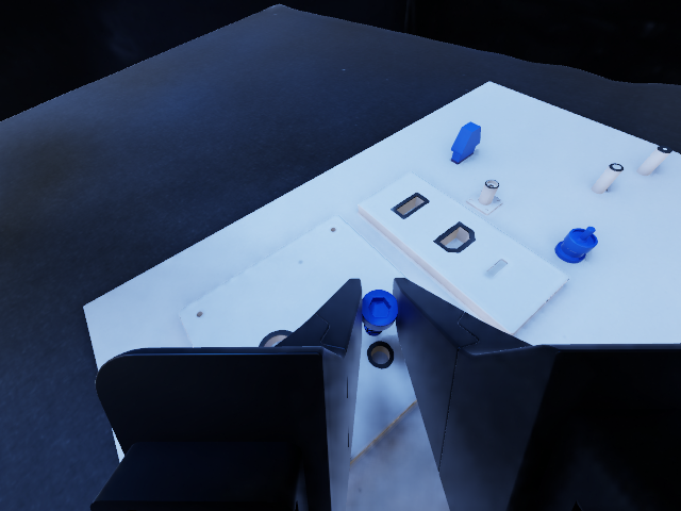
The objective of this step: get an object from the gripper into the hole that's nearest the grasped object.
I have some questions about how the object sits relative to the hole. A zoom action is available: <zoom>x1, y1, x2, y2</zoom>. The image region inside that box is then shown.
<zoom>310, 250, 430, 370</zoom>
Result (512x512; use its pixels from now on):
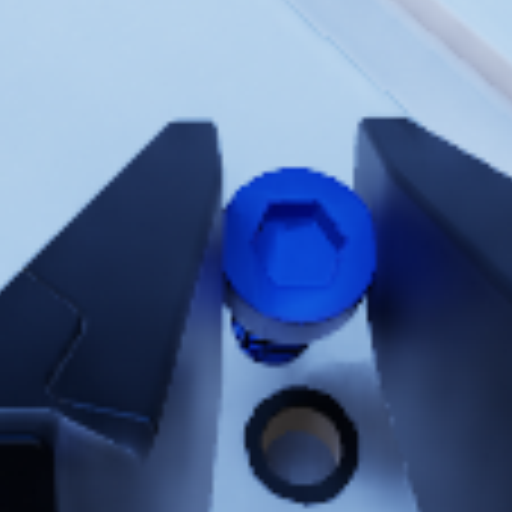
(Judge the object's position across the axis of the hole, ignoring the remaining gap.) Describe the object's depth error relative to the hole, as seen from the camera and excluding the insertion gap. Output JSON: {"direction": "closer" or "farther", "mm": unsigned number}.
{"direction": "farther", "mm": 5.0}
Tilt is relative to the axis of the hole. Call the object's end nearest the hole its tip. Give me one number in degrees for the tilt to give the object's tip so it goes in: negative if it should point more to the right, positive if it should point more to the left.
-3.4°
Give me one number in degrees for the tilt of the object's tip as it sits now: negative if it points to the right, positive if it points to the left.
+3.4°
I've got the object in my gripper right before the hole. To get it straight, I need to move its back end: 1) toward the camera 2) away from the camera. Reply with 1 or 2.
2
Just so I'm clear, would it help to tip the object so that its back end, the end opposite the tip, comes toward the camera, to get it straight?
No
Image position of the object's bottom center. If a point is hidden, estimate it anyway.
(272, 323)
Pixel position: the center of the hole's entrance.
(301, 444)
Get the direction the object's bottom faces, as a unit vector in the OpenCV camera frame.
[0.04, 0.45, 0.89]
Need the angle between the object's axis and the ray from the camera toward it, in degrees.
13.5
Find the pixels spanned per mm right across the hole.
9.1
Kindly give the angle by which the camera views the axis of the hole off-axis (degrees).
16.7
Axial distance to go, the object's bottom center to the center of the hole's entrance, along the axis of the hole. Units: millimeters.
21.8 mm
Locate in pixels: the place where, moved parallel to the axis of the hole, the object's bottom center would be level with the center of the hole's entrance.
(270, 396)
